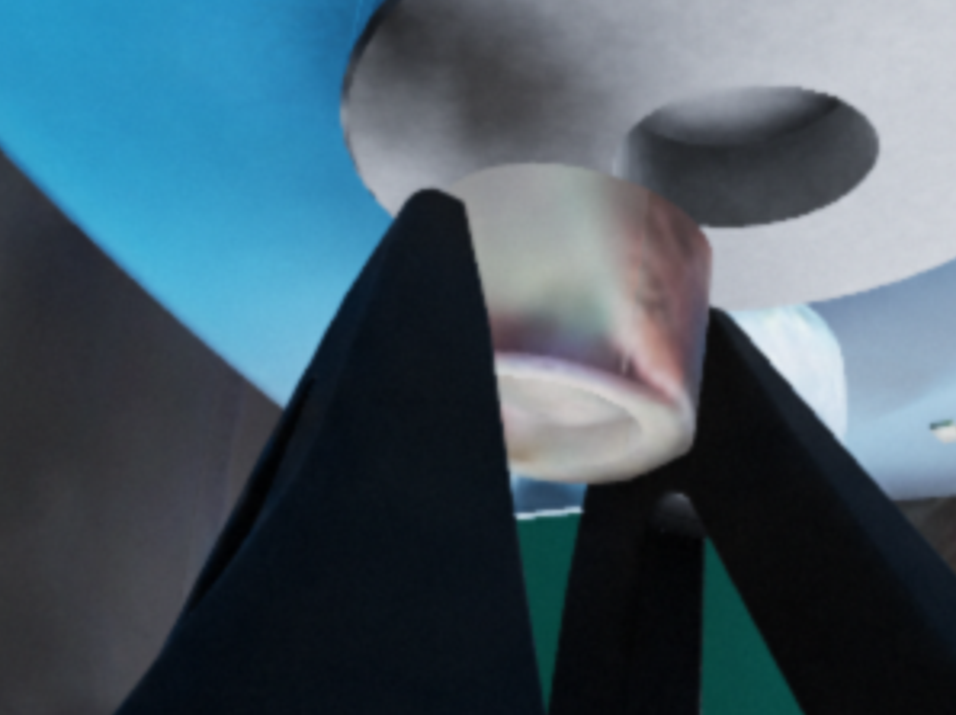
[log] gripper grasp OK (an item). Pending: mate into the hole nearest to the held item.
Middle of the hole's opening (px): (745, 165)
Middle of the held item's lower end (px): (571, 249)
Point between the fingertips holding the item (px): (541, 300)
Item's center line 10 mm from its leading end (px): (549, 366)
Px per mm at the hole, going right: 11.9
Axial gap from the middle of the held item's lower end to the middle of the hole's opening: 8.3 mm
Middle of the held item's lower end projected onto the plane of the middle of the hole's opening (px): (573, 157)
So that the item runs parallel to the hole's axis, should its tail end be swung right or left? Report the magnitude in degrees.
8 degrees right
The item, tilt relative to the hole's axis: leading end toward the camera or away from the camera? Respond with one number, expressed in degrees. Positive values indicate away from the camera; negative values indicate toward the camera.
+6
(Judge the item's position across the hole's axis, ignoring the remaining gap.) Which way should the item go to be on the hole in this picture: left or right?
right
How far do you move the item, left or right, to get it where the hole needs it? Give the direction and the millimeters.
14.2 mm right
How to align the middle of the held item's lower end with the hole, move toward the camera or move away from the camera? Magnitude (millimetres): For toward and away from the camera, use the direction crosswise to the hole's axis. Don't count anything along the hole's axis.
2.5 mm away
